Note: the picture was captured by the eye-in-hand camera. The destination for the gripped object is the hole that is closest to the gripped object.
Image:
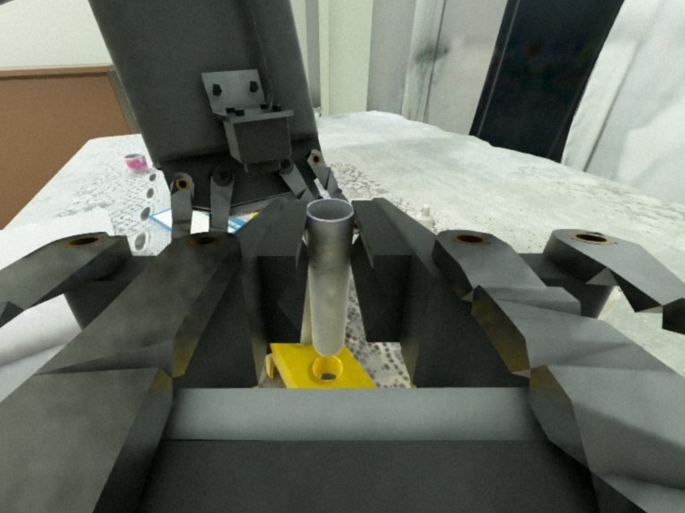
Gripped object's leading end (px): (328, 347)
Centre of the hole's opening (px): (327, 367)
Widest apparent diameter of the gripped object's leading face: 26 px
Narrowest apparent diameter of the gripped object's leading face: 21 px
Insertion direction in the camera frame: [0.02, 0.76, 0.65]
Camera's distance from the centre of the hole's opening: 16.8 cm
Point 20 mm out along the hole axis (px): (327, 344)
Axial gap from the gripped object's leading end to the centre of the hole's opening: 19.7 mm
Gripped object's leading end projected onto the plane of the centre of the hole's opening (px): (328, 370)
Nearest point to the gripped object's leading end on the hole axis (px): (327, 344)
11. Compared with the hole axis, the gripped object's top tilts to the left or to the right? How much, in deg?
1° right
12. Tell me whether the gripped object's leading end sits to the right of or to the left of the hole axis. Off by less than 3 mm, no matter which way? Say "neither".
neither
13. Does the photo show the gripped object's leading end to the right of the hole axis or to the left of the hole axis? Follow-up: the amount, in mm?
0.6 mm right
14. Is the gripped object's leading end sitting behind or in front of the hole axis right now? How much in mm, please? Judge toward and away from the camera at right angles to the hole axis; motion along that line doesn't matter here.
2.1 mm in front
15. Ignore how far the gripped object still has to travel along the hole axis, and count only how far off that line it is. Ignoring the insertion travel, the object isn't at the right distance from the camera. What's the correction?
Move it farther from the camera.
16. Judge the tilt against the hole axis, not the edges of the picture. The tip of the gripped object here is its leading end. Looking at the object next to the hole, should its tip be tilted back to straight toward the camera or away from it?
Its tip should be tilted back toward the camera.
